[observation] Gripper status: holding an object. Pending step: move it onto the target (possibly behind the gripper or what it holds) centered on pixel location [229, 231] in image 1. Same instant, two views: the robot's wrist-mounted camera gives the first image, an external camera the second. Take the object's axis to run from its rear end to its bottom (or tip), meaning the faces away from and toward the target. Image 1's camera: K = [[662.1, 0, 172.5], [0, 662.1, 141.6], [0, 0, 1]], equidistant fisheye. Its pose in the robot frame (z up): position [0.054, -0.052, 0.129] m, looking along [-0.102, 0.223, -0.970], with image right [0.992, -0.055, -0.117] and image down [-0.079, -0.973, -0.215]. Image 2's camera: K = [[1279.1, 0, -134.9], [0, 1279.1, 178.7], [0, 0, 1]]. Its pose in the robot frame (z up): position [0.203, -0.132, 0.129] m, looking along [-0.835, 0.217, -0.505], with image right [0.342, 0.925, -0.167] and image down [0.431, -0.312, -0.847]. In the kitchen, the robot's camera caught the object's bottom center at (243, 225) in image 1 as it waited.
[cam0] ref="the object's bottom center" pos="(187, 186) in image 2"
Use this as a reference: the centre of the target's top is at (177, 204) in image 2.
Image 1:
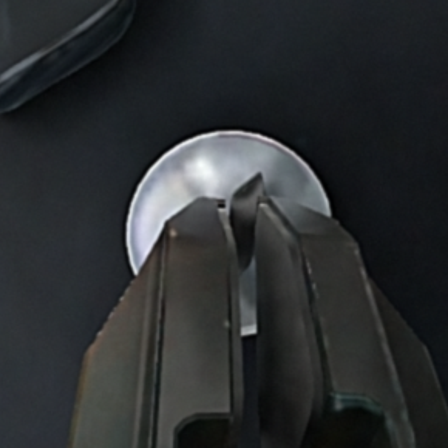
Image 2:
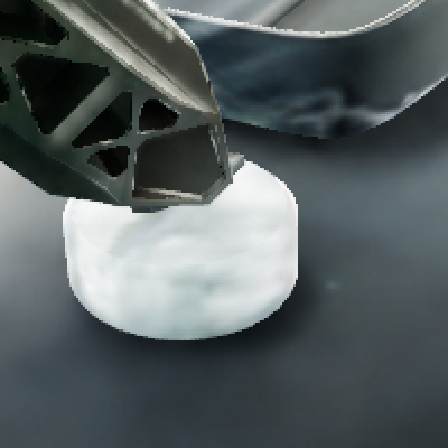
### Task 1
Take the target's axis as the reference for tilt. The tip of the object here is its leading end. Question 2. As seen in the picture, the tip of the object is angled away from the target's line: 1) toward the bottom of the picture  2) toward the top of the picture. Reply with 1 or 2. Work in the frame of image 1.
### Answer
2
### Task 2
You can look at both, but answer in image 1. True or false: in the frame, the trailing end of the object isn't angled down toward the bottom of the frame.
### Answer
False
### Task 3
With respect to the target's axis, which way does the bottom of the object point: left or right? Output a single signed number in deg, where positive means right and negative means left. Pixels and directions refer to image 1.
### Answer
-5
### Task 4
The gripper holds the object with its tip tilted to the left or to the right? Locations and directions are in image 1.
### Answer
The tip is tilted to the left.
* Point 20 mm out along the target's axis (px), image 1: (224, 220)
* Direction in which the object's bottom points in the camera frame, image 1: [0.02, -0.13, 0.99]
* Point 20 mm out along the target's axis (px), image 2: (171, 94)
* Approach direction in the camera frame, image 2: [0.17, 0.85, 0.50]
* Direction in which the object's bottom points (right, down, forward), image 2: [0.45, 0.65, 0.61]
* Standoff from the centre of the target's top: 4.6 mm
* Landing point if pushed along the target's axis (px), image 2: (188, 210)
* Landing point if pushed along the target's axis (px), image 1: (243, 228)
